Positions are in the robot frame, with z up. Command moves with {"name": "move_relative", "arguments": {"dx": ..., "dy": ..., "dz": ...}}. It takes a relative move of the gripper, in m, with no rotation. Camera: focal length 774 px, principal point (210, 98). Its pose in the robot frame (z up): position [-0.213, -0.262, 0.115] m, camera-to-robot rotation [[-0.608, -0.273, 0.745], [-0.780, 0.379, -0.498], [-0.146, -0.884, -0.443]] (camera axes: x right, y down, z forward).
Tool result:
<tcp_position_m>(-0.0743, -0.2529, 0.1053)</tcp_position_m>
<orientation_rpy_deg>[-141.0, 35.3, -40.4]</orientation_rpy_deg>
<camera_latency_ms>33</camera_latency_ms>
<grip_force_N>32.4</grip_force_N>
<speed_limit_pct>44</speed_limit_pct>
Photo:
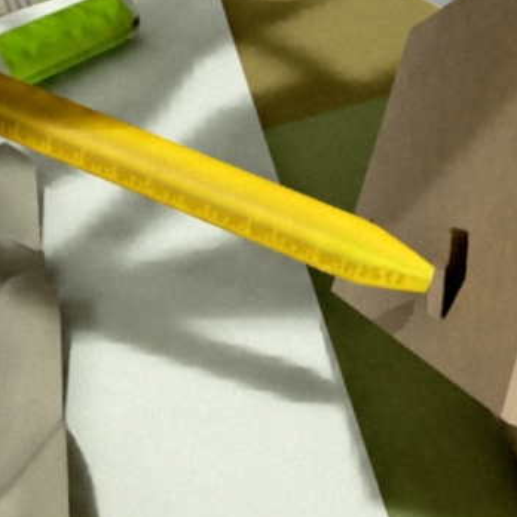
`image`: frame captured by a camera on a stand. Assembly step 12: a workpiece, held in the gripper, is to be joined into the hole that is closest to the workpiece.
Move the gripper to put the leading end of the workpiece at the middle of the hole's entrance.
{"name": "move_relative", "arguments": {"dx": 0.0000, "dy": -0.0027, "dz": -0.0005}}
